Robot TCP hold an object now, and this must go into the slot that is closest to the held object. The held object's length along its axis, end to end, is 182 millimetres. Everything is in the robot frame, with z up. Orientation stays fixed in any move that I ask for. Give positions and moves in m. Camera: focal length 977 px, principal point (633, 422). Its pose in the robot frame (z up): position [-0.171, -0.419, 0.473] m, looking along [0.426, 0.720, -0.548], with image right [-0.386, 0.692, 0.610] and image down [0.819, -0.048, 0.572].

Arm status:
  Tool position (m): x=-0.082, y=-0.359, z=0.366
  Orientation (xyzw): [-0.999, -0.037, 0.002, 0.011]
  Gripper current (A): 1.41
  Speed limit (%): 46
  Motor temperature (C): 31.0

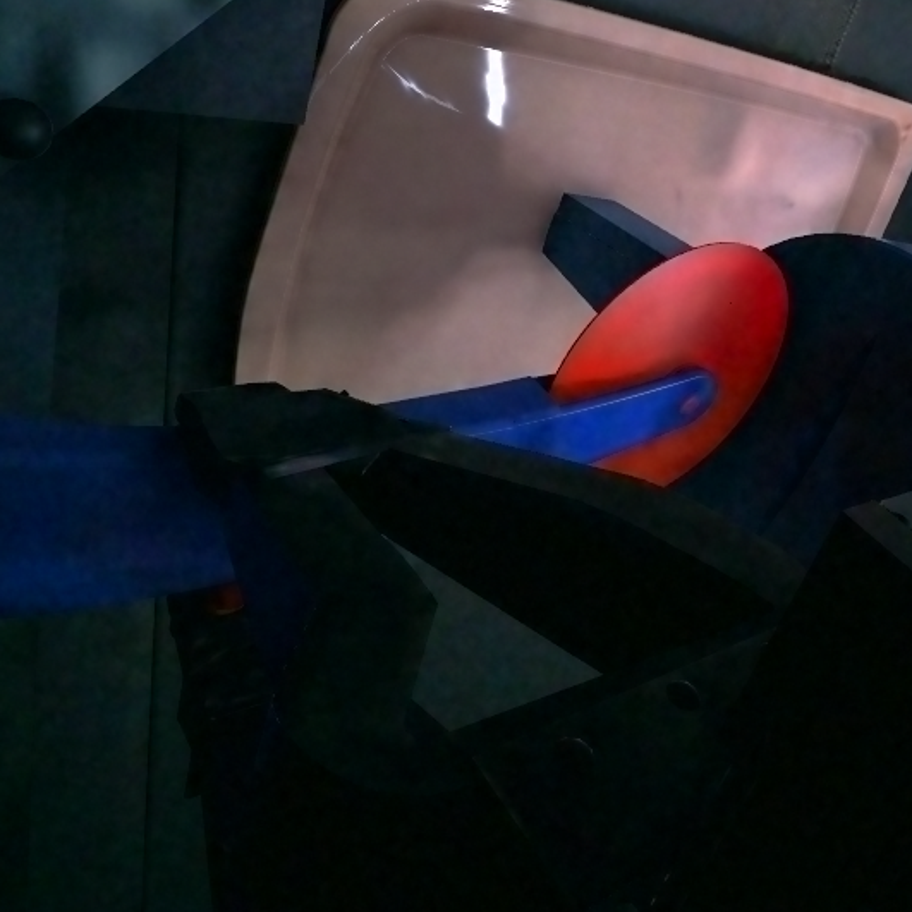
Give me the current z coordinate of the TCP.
0.366 m
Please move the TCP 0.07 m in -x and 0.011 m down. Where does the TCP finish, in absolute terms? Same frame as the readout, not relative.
x=-0.152, y=-0.359, z=0.355
